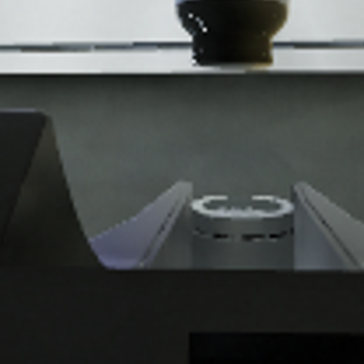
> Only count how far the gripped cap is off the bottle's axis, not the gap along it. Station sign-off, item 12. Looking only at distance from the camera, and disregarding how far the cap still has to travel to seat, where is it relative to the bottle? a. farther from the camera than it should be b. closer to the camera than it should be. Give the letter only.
a
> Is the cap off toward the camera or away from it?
away
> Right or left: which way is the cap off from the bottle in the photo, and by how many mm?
Right, 2.0 mm
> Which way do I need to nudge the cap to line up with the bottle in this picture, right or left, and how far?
Left, 2.0 mm
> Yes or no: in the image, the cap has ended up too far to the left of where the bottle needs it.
No
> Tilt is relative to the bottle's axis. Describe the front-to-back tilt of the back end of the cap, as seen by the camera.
Leaning away from the camera
